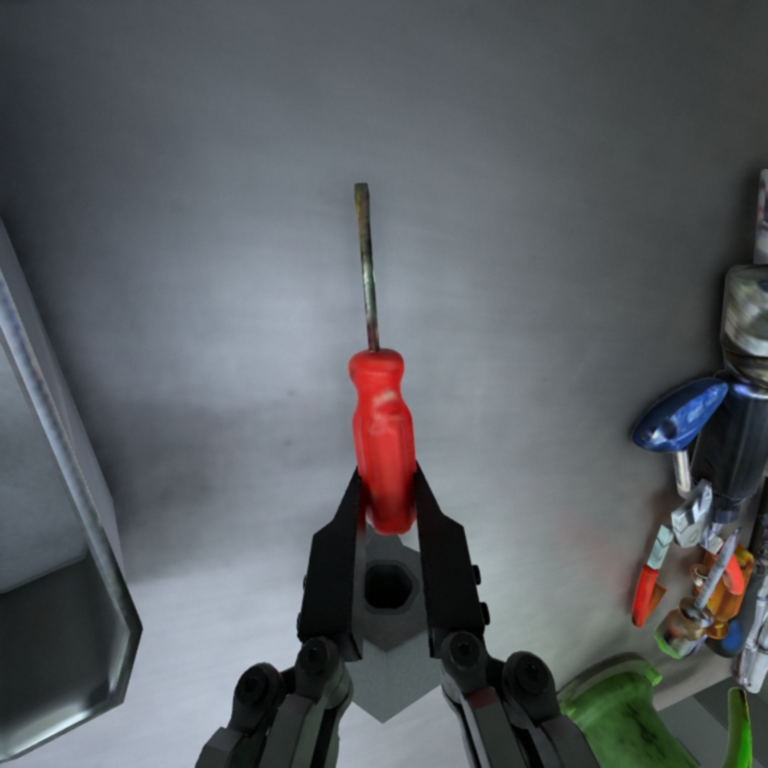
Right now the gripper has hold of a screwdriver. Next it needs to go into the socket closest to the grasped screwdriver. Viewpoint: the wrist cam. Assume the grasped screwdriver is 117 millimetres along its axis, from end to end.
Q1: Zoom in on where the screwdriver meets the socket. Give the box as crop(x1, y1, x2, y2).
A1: crop(190, 280, 550, 640)
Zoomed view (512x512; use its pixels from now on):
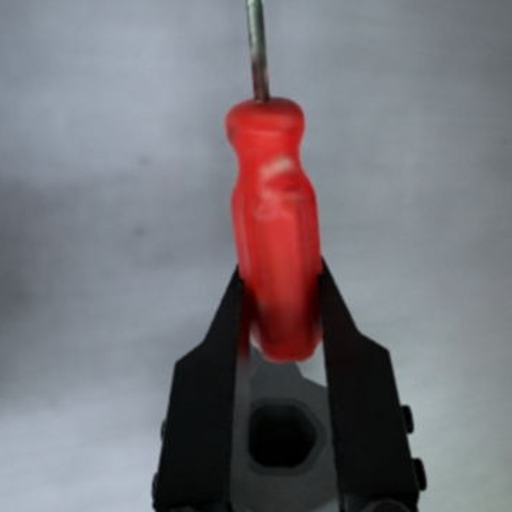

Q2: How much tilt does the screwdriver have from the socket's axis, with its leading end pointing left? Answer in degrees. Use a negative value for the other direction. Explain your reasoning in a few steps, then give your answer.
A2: Leading end at (289, 345)
50 mm back along its center line: (270, 175)
If it were straight, that would be at (298, 174)
The difference has a component of 27.2 px left
At about 4.18 px/mm, that's 27.2 / 4.18 = 6.5 mm
Its back end leans asin(6.5 / 50) = 7° that way, so its leading end points right
Answer: -7

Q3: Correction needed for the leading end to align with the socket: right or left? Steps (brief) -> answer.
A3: Leading end at (289, 345), socket at (278, 433)
Gap along the axis ≈ 30.8 mm
Pushed straight in, it lands at (284, 432)
Its miss has a component of 5.7 px right
Scale that way ≈ 3.45 px/mm
Offset = 5.7 / 3.45 = 1.7 mm
Answer: left
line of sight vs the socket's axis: 41°
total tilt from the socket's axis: 7°
